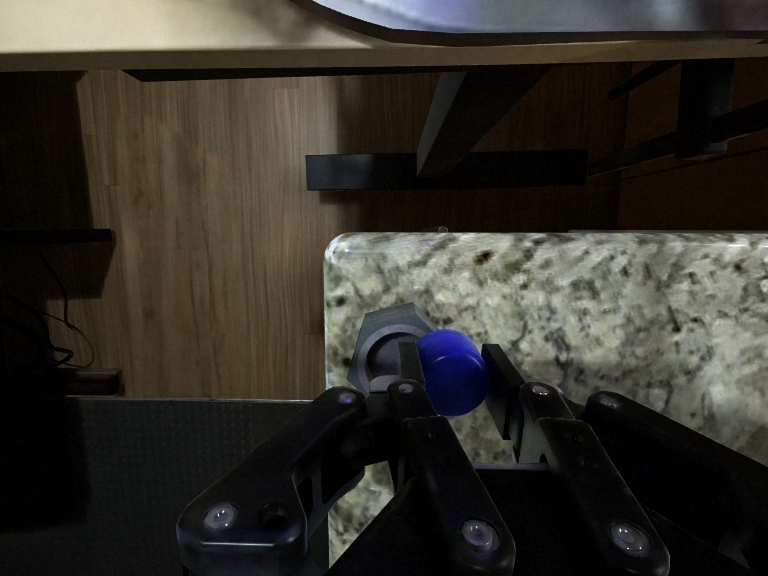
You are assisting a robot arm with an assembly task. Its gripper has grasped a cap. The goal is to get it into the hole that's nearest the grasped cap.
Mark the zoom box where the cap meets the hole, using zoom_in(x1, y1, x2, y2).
zoom_in(270, 210, 570, 510)
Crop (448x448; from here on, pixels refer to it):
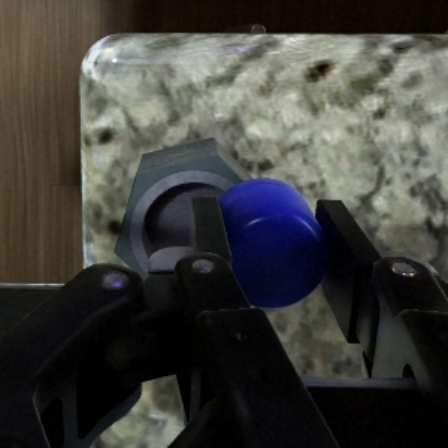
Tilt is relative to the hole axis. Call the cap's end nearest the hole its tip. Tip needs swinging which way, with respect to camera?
Away from the camera.
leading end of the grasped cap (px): [260, 225]
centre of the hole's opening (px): [194, 233]
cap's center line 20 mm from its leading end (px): [272, 259]
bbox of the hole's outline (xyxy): [141, 182, 247, 284]
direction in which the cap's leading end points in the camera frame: [-0.02, -0.26, 0.97]
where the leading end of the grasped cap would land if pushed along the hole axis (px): [258, 221]
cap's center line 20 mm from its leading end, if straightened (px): [270, 251]
